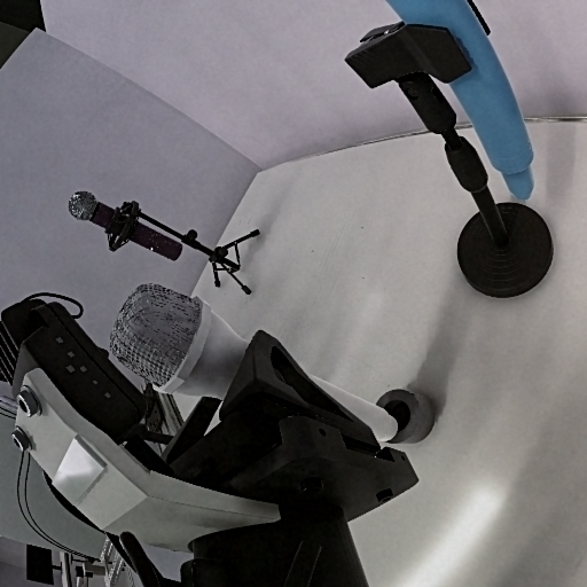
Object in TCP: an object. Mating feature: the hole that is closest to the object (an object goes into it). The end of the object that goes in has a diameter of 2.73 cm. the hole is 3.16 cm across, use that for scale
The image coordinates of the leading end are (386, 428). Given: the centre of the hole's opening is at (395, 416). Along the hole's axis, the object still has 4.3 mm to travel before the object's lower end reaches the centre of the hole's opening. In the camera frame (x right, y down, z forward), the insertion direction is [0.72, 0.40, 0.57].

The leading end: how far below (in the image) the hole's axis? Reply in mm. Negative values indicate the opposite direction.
13

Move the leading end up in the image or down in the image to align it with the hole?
Up

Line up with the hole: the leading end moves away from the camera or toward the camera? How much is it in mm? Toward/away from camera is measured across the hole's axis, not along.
Toward, 4 mm

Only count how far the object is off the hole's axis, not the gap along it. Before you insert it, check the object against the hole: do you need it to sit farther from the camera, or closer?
Closer
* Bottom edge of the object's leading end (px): (383, 440)
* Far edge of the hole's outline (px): (380, 414)
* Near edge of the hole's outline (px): (410, 417)
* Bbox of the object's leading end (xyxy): [375, 415, 398, 441]
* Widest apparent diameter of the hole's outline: 34 px
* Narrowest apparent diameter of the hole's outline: 29 px
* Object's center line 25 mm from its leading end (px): (373, 424)
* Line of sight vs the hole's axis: 28°
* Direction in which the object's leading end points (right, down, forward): [0.69, 0.48, 0.54]
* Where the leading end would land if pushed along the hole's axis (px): (388, 428)
